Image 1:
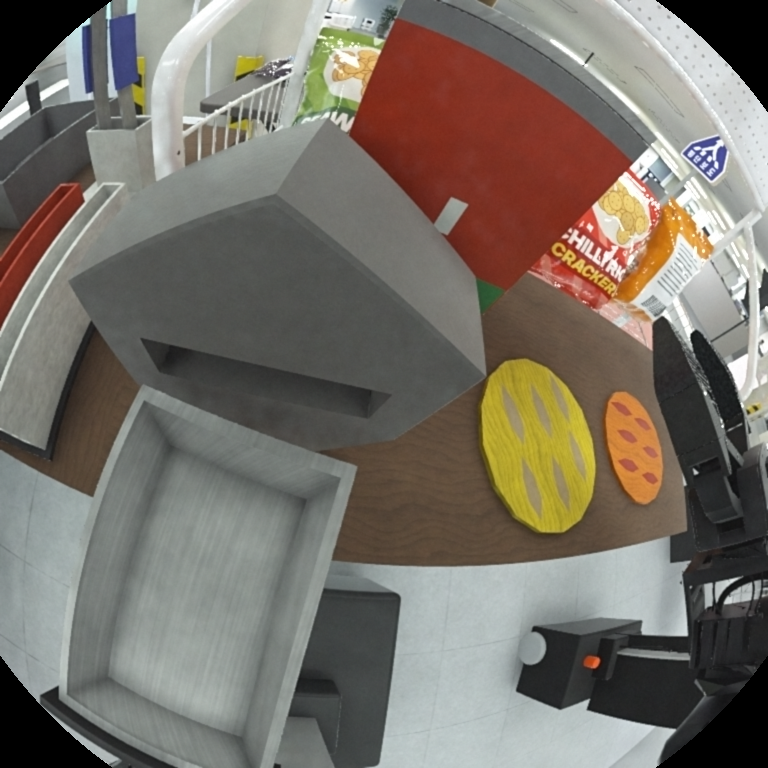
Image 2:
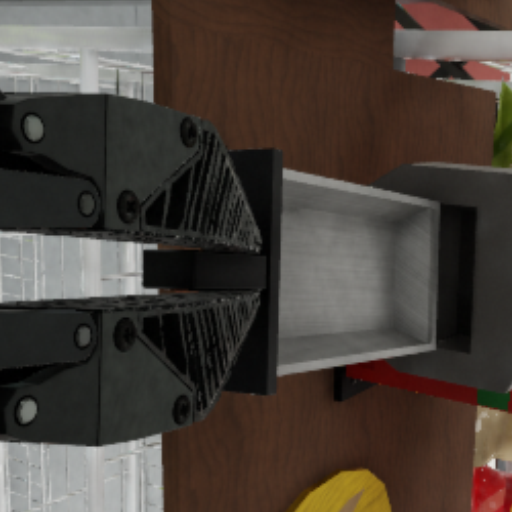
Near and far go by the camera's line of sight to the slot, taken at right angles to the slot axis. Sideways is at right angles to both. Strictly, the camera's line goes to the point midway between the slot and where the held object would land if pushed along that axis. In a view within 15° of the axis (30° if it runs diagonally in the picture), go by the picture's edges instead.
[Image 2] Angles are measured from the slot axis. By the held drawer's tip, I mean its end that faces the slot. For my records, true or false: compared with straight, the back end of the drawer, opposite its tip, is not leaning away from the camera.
True

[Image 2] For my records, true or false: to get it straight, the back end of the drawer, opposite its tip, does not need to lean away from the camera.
False

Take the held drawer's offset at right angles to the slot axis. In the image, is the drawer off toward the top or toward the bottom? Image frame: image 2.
Top

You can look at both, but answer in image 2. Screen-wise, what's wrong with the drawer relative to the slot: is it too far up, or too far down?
It's too far up on the screen.

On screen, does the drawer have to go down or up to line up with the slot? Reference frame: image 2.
Down

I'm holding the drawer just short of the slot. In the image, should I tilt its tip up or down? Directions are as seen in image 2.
Up

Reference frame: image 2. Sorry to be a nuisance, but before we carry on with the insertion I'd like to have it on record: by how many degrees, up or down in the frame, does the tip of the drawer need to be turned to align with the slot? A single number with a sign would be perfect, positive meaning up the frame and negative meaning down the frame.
+9°

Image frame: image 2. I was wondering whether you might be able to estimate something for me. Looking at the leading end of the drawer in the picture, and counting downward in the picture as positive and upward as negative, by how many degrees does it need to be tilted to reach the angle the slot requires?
-9°

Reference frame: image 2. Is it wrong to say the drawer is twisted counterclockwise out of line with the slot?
No

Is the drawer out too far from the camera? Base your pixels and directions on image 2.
Yes
